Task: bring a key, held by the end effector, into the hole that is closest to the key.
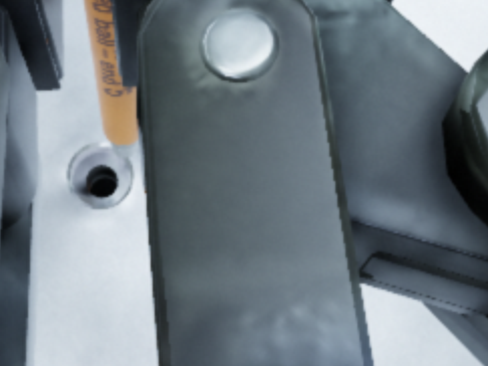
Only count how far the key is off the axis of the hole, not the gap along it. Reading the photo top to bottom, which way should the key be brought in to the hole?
Toward the bottom
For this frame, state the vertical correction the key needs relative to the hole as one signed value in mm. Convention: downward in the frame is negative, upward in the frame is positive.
-4.7 mm
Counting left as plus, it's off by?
-5.0 mm
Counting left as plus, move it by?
5.0 mm
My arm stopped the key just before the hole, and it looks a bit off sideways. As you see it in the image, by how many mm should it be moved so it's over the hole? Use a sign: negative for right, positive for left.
+5.0 mm
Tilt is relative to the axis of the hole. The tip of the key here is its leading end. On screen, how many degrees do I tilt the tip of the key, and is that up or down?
8°, up
